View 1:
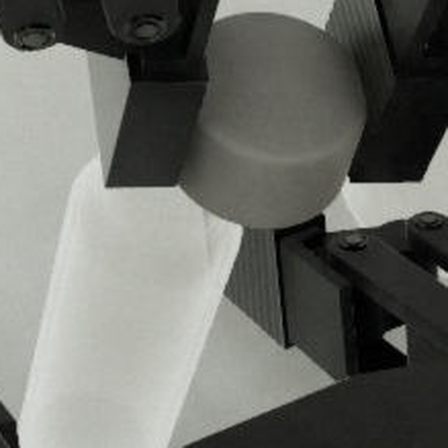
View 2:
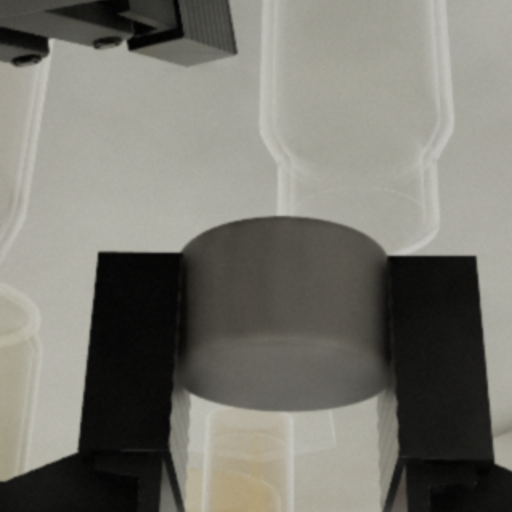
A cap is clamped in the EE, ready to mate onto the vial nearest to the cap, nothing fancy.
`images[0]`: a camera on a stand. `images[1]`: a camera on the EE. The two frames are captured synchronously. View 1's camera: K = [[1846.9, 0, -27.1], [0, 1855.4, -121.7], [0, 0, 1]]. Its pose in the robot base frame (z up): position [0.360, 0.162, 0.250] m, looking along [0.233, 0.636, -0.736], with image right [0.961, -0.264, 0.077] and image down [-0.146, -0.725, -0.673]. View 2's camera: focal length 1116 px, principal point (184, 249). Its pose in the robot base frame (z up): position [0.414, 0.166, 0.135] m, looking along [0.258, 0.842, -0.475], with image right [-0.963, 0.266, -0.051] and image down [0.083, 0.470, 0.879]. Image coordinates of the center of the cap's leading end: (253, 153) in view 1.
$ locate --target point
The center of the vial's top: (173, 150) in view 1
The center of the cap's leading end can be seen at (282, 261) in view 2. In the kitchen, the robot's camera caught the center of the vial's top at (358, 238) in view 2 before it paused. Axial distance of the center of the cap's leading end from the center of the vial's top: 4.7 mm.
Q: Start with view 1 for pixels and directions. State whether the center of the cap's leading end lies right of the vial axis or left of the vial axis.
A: right
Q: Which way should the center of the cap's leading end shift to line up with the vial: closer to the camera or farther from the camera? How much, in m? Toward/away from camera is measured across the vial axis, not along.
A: 0.000 m
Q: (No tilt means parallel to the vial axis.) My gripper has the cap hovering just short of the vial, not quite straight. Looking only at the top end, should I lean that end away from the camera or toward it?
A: Toward the camera.
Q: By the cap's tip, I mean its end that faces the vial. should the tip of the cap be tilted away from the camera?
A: yes
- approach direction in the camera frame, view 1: [-0.08, 0.67, 0.74]
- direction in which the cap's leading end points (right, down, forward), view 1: [-0.08, 0.71, 0.70]
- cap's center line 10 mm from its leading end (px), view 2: (281, 359)
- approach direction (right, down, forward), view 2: [0.05, -0.88, 0.47]
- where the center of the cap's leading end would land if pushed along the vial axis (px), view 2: (282, 219)
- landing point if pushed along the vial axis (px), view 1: (245, 177)
